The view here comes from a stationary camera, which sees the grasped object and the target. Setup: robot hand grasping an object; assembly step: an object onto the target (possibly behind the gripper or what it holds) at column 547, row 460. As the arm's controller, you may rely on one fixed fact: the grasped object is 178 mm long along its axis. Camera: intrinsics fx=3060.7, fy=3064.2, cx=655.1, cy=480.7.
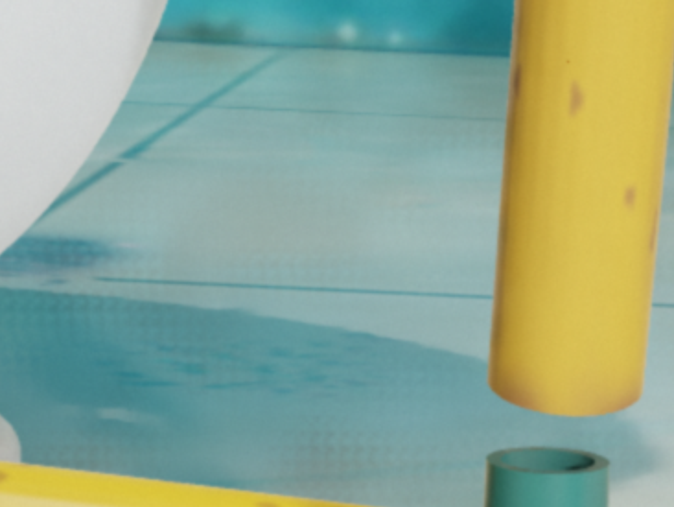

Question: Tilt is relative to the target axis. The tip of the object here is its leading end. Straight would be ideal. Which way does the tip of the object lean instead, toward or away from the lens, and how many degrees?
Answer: Away from the lens, 13°

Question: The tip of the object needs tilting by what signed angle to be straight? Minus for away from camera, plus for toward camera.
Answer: +13°

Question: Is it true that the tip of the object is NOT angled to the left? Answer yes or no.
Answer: no

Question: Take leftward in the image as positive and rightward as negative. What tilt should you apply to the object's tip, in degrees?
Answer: -2°

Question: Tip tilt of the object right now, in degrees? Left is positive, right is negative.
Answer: +2°

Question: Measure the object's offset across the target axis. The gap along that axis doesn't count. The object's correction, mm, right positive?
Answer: -2 mm
